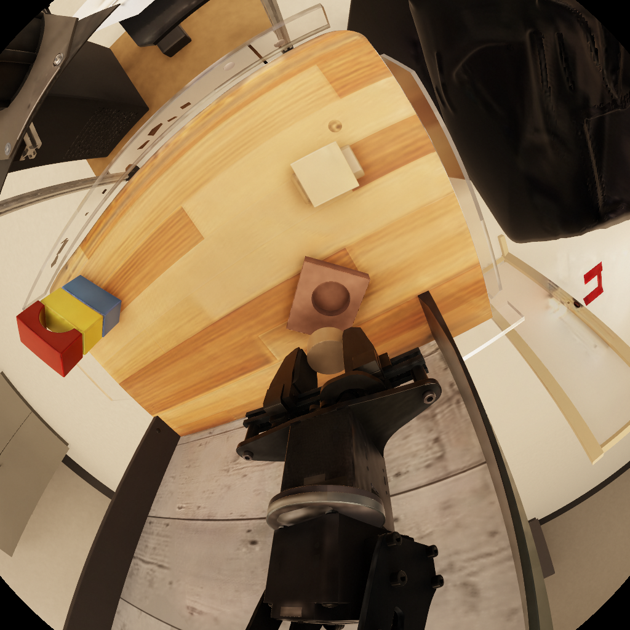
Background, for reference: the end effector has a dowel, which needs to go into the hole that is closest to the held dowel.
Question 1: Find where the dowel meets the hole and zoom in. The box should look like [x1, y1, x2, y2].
[270, 250, 390, 370]
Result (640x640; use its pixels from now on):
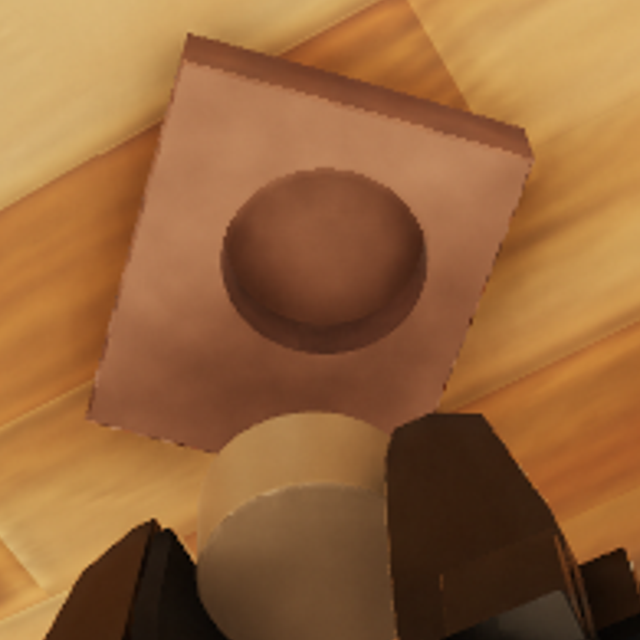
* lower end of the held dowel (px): x=310, y=503
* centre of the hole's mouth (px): x=324, y=264
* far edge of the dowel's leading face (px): x=310, y=589
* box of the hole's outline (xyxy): [221, 168, 427, 354]
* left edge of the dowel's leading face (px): x=198, y=506
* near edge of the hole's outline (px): x=324, y=168
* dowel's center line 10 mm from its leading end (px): x=314, y=555
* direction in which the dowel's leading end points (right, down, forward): [-0.01, -0.51, 0.86]
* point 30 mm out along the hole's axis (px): x=325, y=379
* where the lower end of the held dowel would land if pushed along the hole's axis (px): x=312, y=368
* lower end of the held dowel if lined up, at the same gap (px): x=325, y=389

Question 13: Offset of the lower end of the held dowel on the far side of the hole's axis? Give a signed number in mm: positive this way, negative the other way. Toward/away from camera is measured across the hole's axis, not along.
16.0

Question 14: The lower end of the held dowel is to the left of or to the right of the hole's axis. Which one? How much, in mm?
left, 1.6 mm

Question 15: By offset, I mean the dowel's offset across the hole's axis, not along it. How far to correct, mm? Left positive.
-1.6 mm
